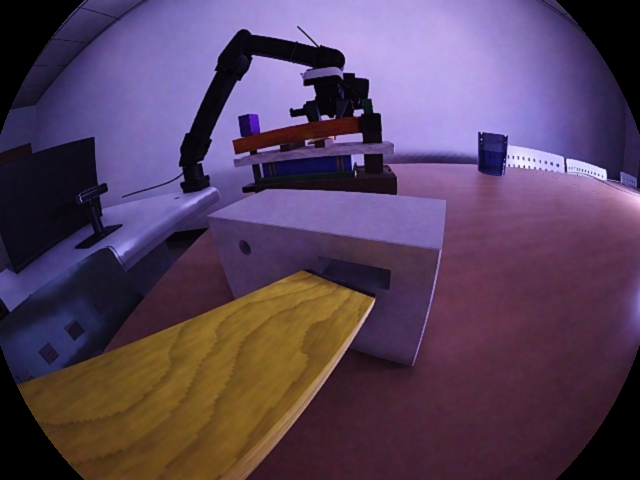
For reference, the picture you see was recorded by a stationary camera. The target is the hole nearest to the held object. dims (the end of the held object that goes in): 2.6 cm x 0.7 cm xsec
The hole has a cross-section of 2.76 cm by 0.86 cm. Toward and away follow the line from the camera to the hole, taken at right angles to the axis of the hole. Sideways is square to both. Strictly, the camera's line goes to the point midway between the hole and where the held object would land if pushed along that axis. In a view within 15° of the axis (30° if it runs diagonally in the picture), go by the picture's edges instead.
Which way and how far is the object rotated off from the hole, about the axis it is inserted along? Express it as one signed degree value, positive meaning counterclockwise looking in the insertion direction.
-10°

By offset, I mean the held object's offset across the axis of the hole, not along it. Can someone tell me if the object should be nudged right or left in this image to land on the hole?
It should be nudged right.

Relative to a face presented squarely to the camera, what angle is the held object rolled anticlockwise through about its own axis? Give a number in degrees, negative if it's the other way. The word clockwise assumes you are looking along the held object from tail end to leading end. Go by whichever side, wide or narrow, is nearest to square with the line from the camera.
+30

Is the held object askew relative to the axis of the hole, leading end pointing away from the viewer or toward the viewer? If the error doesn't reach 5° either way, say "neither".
away

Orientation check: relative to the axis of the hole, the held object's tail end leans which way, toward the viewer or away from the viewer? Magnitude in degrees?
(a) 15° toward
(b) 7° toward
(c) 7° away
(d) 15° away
a

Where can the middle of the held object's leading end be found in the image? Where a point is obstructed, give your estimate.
(341, 282)

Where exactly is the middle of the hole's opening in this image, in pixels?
(352, 272)

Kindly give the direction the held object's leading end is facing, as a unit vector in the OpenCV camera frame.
[0.46, -0.18, 0.87]

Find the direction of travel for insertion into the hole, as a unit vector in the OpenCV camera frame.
[0.50, -0.43, 0.75]

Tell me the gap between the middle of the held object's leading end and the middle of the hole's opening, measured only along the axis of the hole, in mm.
7

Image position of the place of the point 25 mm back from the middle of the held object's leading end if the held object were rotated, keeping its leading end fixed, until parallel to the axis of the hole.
(299, 335)

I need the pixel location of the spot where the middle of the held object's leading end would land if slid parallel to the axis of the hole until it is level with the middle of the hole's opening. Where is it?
(350, 271)
